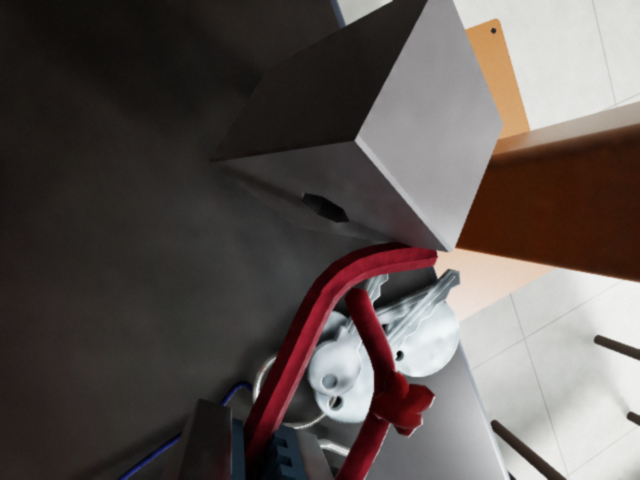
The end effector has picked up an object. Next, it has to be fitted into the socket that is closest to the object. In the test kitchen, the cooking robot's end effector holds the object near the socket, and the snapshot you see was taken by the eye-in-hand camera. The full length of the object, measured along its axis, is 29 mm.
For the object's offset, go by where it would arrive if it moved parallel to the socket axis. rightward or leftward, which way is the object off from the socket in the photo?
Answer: rightward
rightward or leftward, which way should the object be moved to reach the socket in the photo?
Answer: leftward
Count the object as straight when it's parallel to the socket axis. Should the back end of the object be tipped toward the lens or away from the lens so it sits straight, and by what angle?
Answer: Toward the lens, 5°
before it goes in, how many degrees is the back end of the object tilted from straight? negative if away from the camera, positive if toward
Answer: -5°
